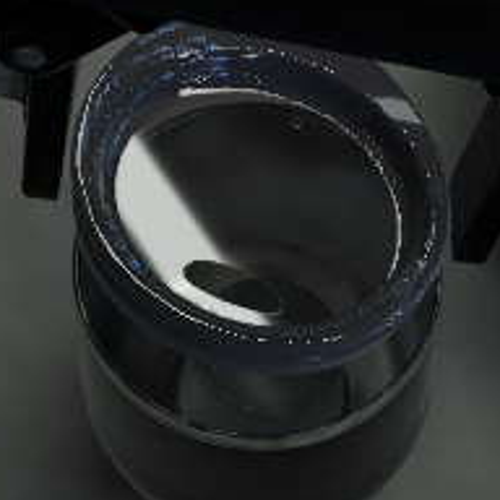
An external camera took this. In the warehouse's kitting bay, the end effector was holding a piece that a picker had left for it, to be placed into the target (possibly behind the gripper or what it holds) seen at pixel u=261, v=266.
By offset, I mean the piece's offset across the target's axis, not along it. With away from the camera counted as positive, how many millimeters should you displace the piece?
-4.5 mm
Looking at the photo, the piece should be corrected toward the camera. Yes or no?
Yes
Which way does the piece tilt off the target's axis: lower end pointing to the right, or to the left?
Left
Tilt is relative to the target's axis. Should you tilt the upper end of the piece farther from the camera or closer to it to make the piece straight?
closer
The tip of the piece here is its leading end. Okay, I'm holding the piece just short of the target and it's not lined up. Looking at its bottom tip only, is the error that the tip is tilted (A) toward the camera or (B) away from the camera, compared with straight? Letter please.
A
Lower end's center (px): [256, 224]
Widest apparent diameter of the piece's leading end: 359 px
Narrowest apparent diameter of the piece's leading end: 282 px
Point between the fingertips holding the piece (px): [255, 225]
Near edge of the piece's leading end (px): [262, 378]
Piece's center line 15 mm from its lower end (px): [270, 183]
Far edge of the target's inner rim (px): [262, 106]
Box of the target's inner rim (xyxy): [80, 109, 435, 434]
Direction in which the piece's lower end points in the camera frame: [-0.36, 0.42, 0.83]
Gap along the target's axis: 12.2 mm
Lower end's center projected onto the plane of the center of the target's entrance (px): [256, 247]
